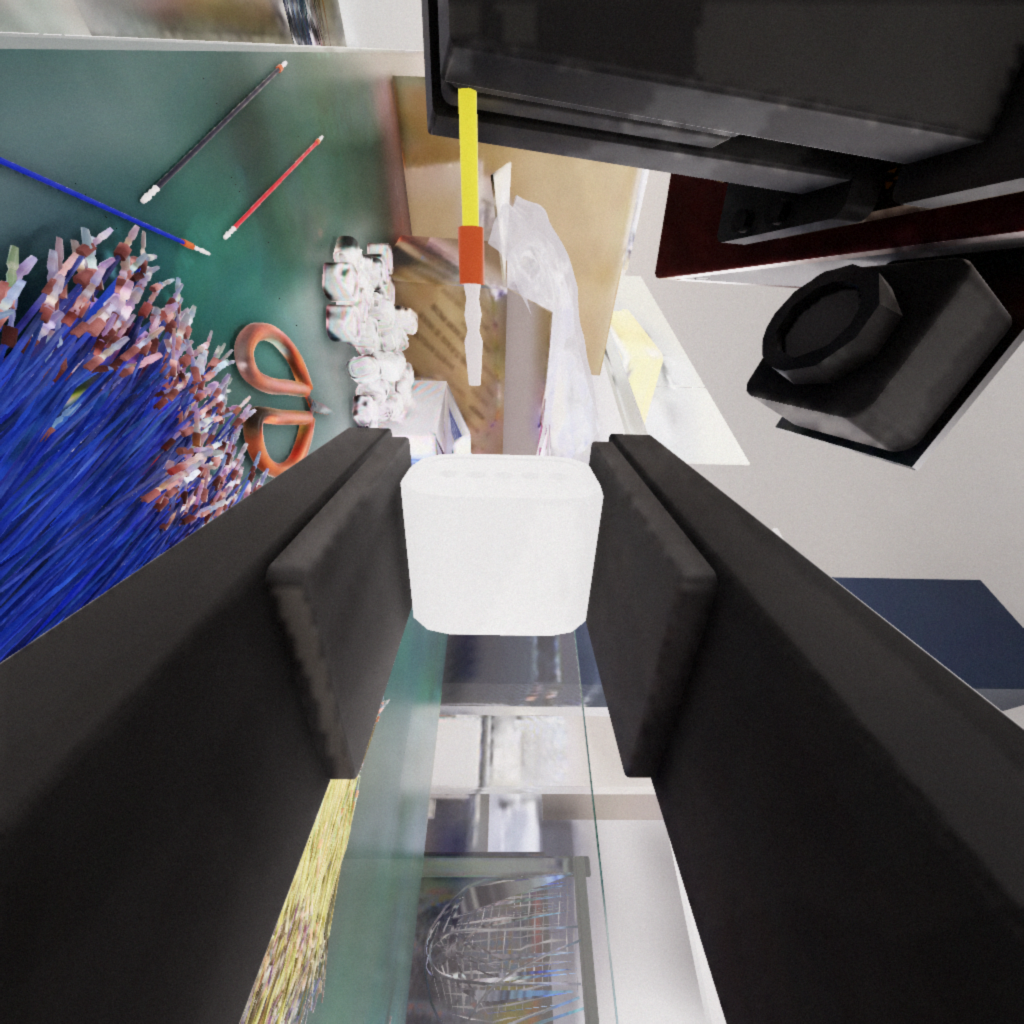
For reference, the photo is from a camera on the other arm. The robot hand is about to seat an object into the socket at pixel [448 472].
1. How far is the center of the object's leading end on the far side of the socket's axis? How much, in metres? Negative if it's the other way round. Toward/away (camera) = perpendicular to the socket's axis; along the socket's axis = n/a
0.0000
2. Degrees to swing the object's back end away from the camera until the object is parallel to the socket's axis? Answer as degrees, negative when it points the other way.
0
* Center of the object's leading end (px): (474, 384)
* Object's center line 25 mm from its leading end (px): (468, 146)
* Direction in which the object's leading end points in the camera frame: [-0.02, 0.90, 0.44]
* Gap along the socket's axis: 0.0126 m
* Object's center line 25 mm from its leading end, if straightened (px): (472, 146)
